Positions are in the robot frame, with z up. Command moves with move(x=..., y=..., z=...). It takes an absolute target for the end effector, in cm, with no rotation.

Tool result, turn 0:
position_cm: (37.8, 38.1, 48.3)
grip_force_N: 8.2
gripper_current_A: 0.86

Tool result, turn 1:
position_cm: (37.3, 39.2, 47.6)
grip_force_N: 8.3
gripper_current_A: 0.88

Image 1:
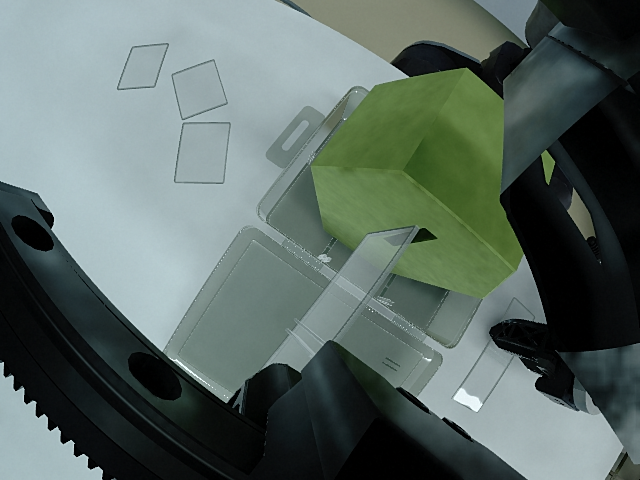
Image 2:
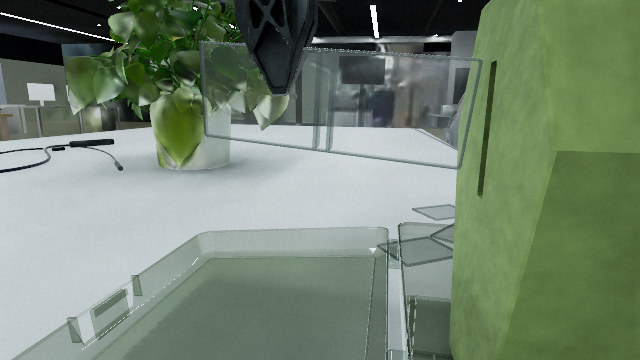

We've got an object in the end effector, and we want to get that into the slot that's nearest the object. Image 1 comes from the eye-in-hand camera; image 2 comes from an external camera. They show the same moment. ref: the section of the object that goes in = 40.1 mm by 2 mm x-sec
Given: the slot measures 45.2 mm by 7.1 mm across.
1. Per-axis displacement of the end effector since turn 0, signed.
(-0.5, 1.1, -0.7)

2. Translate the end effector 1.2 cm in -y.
move(x=37.3, y=38.0, z=47.6)

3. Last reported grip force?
8.3 N
